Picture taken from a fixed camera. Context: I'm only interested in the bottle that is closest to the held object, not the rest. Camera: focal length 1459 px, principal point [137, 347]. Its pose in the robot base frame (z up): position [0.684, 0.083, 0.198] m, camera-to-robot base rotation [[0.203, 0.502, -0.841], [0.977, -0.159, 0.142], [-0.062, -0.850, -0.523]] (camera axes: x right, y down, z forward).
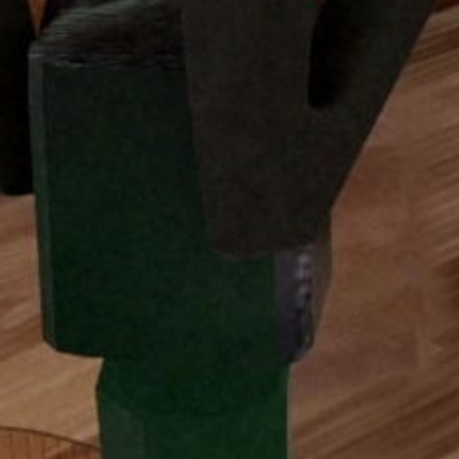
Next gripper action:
It's lined up and straight, so guide it straight on.

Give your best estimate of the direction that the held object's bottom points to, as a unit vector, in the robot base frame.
[0.02, -0.01, -1.00]

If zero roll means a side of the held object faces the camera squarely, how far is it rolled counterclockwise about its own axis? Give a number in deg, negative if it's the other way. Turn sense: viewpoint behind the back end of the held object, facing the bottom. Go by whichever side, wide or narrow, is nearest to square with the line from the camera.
-13

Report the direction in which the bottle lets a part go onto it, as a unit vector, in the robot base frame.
[0.00, 0.00, -1.00]

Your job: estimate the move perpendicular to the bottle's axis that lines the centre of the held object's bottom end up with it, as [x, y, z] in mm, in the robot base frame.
[0.0, -0.1, 0.0]

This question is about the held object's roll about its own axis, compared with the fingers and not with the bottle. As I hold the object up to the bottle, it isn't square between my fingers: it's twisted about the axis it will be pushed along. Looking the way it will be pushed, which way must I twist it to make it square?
Clockwise

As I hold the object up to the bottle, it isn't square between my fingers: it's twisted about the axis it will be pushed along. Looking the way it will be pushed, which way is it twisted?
Counterclockwise

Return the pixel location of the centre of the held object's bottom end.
[191, 298]

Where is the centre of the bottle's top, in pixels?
[193, 368]

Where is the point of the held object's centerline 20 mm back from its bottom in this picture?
[184, 135]

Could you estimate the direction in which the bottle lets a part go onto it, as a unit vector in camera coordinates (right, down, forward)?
[0.06, 0.85, 0.52]

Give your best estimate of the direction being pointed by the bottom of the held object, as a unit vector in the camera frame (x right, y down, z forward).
[0.06, 0.86, 0.51]

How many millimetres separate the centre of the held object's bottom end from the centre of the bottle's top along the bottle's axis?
9 mm

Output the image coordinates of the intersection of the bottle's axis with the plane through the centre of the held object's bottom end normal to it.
[190, 299]

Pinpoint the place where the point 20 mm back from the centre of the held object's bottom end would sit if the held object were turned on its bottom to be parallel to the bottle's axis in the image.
[183, 136]

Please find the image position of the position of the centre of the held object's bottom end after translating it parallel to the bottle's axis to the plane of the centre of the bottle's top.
[194, 368]
